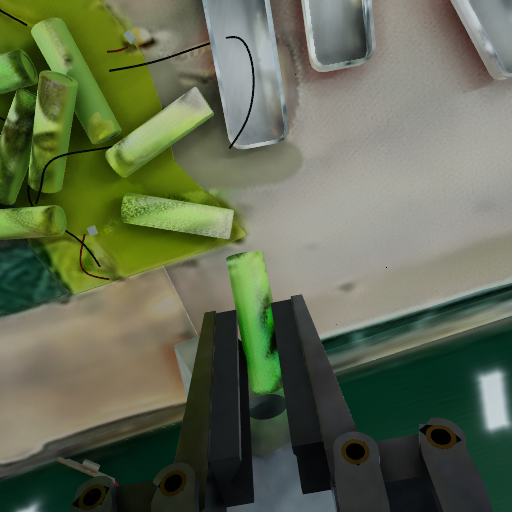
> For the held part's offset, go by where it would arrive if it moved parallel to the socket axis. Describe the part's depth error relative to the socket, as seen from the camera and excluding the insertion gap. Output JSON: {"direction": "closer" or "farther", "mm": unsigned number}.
{"direction": "farther", "mm": 4.2}
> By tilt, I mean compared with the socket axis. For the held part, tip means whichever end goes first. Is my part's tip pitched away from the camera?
No.
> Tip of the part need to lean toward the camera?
No
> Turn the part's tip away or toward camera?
away
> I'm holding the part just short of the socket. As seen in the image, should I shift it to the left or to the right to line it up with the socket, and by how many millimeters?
To the left, 2.8 mm
